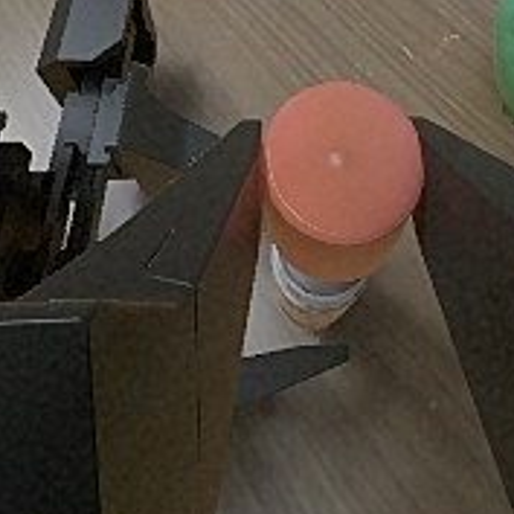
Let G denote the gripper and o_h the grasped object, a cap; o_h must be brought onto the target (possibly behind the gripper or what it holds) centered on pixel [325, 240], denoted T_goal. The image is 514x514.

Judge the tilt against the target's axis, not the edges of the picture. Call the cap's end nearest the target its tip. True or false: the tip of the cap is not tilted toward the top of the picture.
True
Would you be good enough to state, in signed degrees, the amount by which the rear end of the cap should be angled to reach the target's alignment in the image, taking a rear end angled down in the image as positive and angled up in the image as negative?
+5°
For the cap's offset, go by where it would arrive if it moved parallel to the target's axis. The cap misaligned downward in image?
No
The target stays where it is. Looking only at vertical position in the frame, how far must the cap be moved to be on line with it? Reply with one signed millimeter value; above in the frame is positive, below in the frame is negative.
-1.7 mm
